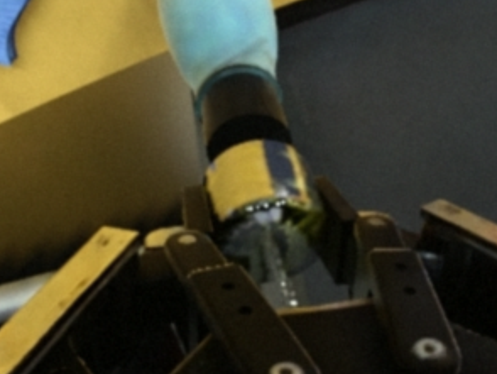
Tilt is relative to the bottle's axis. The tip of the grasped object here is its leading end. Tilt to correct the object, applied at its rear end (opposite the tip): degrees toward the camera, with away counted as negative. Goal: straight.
-4°
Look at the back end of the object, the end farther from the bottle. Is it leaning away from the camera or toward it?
Toward it
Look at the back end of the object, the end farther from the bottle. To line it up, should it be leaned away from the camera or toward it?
Away
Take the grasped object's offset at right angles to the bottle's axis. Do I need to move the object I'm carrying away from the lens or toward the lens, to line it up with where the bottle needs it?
I need to move it away from the lens.
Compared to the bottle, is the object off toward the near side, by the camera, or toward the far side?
Toward the near side, 2.0 mm.
